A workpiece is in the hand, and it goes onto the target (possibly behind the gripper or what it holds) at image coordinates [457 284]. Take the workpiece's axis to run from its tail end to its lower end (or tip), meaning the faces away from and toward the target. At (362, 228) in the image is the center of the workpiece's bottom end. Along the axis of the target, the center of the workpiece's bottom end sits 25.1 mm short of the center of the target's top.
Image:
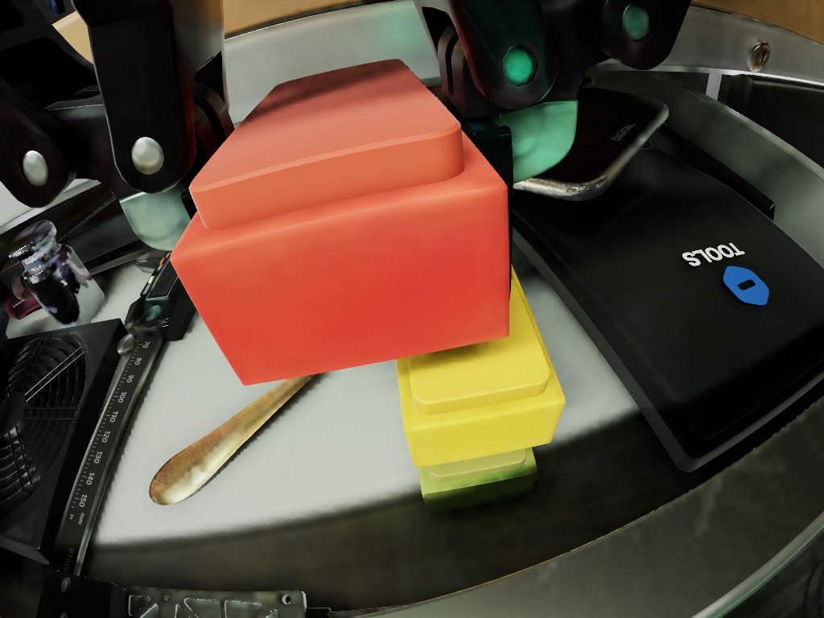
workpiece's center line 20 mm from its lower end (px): (336, 116)
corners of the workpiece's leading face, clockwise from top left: (293, 178), (425, 151), (511, 338), (242, 388)
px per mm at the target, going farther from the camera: 3.1
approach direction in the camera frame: [0.11, 0.68, 0.72]
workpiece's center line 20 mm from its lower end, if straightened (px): (339, 119)
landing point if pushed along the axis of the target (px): (384, 324)

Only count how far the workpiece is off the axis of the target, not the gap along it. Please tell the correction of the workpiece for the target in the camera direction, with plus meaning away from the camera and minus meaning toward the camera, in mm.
+9.4 mm

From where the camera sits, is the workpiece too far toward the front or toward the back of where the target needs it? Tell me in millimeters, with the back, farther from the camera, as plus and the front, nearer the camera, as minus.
-9.4 mm

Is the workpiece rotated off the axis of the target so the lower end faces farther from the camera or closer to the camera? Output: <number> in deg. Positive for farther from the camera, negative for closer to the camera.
-5.7

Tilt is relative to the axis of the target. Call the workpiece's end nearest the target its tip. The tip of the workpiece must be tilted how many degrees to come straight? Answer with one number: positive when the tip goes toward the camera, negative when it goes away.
-5.7°

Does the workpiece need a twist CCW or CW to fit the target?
It needs a 1.6° twist CW.

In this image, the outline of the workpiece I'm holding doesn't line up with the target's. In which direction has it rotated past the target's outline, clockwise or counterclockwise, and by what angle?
Counterclockwise, 1.6°.

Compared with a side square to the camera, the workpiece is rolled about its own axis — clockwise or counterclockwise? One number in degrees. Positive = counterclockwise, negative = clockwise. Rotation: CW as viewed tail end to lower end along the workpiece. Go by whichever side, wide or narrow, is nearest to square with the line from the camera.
-4.8
